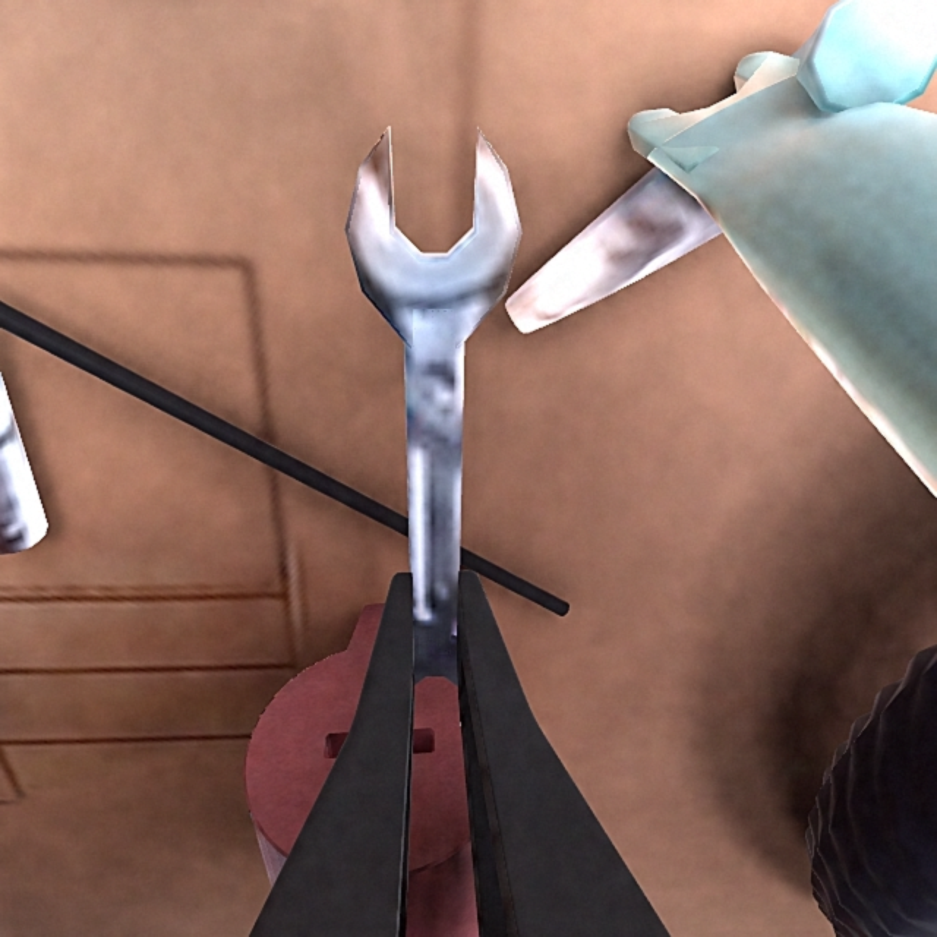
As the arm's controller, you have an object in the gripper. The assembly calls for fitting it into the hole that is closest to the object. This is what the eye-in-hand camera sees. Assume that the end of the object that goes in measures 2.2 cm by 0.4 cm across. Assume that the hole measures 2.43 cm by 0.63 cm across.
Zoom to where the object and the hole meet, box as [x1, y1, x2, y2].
[100, 340, 570, 810]
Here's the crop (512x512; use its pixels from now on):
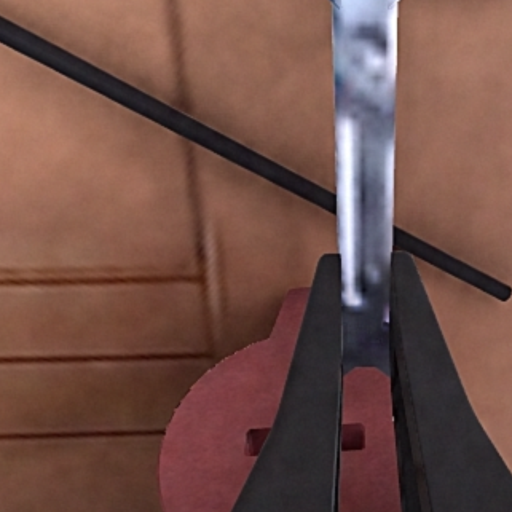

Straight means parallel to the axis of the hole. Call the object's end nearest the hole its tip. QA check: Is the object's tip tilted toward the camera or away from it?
The tip is tilted 3° toward the camera.

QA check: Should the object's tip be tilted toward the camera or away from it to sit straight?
The tip should be tilted 3° away from the camera.

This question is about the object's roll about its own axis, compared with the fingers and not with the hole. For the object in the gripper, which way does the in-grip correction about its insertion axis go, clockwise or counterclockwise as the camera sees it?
counterclockwise

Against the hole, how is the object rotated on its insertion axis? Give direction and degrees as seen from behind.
Clockwise 2°

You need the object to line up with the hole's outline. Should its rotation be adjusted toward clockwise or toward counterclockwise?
It should be adjusted toward counterclockwise.

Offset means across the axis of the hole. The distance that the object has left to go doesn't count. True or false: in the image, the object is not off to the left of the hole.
True

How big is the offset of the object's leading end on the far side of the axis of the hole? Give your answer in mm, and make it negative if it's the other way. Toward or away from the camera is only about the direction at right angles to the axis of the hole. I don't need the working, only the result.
-3.9

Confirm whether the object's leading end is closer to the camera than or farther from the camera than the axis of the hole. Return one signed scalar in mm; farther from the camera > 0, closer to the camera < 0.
-3.9
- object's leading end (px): (365, 414)
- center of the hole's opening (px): (305, 439)
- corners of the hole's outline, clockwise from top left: (246, 429), (364, 422), (365, 449), (243, 456)
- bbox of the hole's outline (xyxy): [243, 422, 365, 456]
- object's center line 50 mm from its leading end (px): (365, 205)
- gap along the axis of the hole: 11.4 mm
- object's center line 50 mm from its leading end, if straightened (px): (361, 214)
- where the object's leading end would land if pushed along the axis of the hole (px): (366, 450)
